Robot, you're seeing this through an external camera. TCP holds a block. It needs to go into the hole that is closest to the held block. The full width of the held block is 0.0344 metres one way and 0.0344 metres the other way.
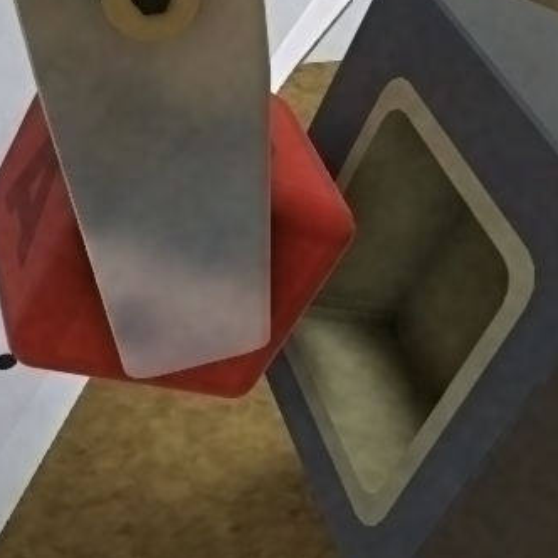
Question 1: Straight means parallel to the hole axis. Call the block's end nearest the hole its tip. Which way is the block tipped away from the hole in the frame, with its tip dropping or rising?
dropping
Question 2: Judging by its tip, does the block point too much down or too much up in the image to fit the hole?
down
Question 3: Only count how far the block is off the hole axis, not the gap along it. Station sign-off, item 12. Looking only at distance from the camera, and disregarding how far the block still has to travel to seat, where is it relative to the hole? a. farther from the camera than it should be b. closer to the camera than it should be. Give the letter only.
a
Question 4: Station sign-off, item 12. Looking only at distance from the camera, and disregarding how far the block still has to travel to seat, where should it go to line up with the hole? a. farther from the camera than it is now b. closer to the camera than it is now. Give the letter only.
b
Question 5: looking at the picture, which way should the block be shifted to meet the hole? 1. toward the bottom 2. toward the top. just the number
1
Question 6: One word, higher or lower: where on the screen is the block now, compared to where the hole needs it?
higher
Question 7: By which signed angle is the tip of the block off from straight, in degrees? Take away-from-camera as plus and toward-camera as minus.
+3°
